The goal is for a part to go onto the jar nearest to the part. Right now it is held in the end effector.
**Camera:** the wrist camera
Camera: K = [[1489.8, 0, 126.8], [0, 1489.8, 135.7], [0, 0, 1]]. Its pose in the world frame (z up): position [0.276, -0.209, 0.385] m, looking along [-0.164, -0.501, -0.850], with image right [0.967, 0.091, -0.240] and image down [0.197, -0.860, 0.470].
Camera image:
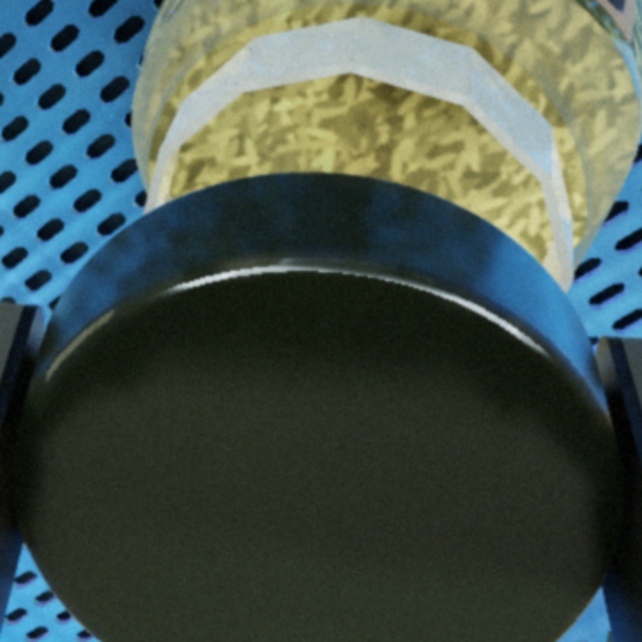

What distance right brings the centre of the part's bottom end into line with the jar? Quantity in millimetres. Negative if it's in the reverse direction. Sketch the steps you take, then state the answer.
Leading end at (311, 407), jar at (347, 258)
Gap along the axis ≈ 31.2 mm
Pushed straight on, it lands at (343, 261)
Its miss has a component of 3.4 px left
Scale that way ≈ 7.6 px/mm
Offset = 3.4 / 7.6 = 0.4 mm
Answer: 0.4

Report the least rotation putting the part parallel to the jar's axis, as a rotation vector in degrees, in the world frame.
[1, -7, 0]

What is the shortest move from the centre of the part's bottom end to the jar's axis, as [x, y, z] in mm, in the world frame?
[0.5, 0.6, 0.0]

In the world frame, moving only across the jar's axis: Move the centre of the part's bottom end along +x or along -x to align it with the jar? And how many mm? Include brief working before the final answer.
Move right ≈ 0.4 mm, along [1.00, -0.01, 0.00]
Move to the far side ≈ -0.6 mm, along [-0.01, -1.00, 0.00]
x: 0.4 × 1.0 + -0.6 × -0.01 = 0.4 mm
Answer: +x, 0.4 mm

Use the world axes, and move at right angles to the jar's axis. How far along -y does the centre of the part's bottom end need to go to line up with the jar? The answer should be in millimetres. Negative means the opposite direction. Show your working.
Move right ≈ 0.4 mm, along [1.00, -0.01, 0.00]
Move to the far side ≈ -0.6 mm, along [-0.01, -1.00, 0.00]
y: 0.4 × -0.01 + -0.6 × -1.0 = 0.6 mm
Answer: -0.6

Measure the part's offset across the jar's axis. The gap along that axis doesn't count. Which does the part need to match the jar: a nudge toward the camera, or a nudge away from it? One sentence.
It needs a nudge toward the camera.

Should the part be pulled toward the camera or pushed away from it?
pulled
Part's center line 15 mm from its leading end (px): (310, 497)
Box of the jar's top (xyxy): [141, 64, 570, 428]
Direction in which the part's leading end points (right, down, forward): [0.12, -0.48, 0.87]
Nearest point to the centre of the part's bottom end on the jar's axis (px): (316, 404)
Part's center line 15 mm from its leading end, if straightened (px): (292, 495)
